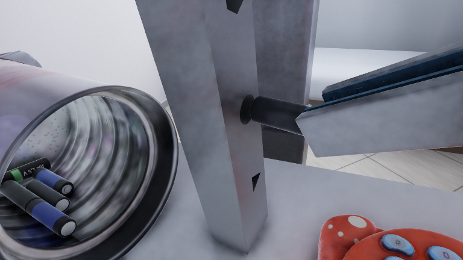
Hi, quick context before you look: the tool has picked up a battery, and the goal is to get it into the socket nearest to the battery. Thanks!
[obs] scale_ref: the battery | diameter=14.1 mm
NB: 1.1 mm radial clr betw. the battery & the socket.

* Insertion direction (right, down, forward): [-0.86, -0.22, 0.46]
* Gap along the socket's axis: 2.9 mm
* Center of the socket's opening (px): [247, 109]
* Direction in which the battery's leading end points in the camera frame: [-0.78, -0.25, 0.58]
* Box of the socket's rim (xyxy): [239, 94, 254, 124]
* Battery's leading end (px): [255, 108]

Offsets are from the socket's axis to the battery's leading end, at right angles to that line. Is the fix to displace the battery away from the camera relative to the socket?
No
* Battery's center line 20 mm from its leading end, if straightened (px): [291, 115]

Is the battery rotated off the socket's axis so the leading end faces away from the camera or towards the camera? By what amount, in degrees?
Away, 8.3°

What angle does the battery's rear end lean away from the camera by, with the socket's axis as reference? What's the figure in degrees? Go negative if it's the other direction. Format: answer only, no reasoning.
-8.3
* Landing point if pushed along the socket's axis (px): [250, 107]
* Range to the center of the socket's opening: 14.2 cm
